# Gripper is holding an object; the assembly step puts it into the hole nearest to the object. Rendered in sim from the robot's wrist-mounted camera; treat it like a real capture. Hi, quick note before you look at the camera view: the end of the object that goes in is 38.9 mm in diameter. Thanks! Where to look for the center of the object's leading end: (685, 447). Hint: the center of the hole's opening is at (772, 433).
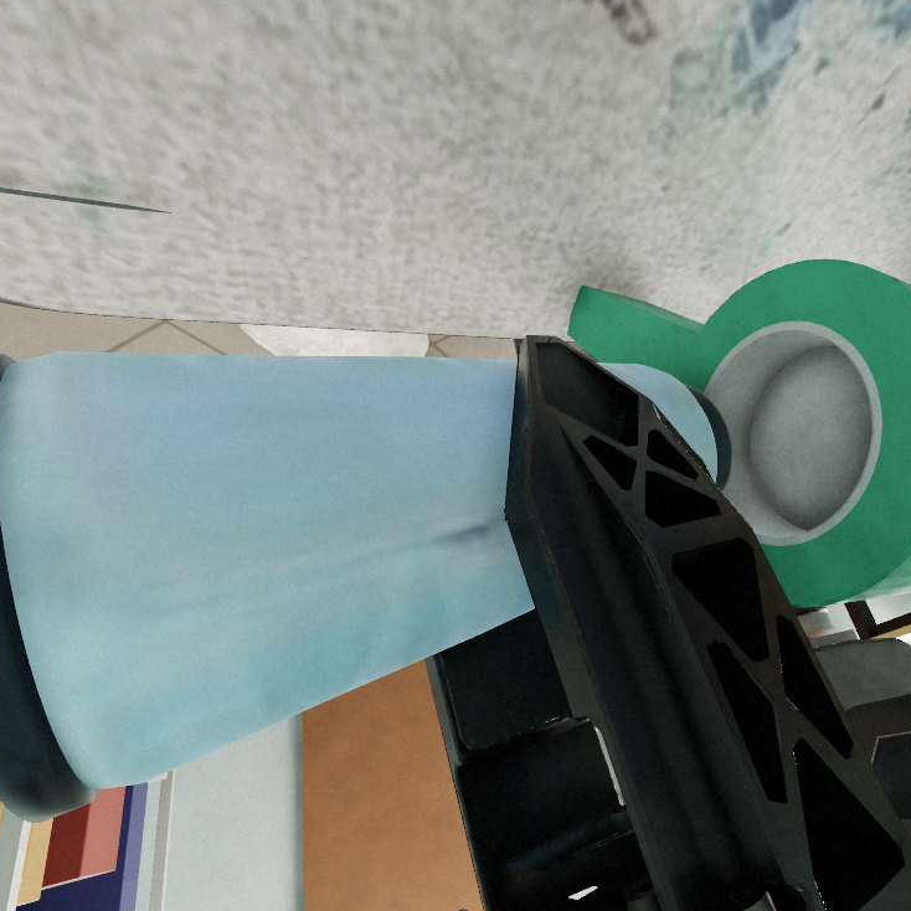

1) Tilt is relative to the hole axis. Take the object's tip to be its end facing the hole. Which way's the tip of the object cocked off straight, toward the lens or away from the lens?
Away
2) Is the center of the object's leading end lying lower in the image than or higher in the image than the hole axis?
Lower
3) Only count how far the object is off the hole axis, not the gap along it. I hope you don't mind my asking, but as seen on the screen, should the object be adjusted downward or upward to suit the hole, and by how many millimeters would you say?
Upward, 4.7 mm
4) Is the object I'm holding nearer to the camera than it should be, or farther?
It's farther than it should be.
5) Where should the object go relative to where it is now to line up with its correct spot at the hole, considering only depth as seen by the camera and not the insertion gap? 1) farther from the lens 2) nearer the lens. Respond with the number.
2
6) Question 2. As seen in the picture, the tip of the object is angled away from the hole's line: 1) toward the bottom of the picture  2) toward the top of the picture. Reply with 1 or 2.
2
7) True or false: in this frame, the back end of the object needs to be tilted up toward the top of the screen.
True
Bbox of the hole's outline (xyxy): [699, 330, 872, 536]
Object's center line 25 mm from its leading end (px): (596, 465)
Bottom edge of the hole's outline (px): (760, 534)
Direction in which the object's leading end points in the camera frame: [0.80, -0.16, 0.57]
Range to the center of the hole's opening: 11.4 cm
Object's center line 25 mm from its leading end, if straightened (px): (591, 439)
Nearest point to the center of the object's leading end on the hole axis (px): (762, 432)
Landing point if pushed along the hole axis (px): (694, 448)
